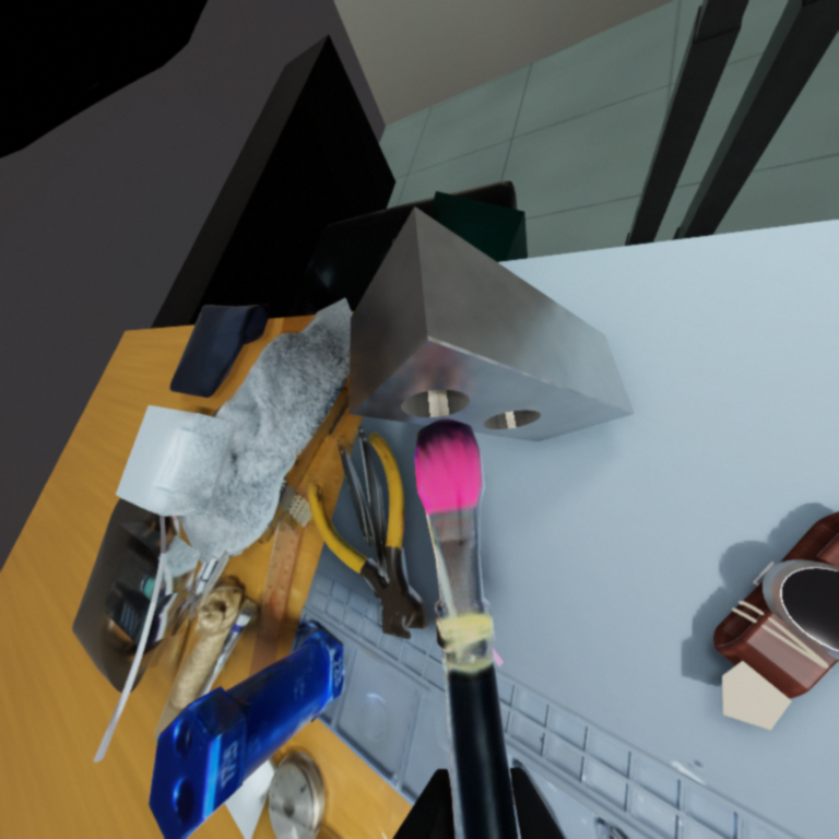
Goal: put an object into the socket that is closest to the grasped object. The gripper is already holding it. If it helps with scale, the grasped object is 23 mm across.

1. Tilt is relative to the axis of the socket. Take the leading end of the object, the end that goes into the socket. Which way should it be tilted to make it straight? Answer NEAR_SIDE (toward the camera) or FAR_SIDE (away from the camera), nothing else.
NEAR_SIDE
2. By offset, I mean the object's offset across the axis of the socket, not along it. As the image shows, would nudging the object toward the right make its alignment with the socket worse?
Yes
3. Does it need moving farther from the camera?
No.
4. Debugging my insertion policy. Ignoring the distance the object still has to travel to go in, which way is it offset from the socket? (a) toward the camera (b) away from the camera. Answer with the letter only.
b
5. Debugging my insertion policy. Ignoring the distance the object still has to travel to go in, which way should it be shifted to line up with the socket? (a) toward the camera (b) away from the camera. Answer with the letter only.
a
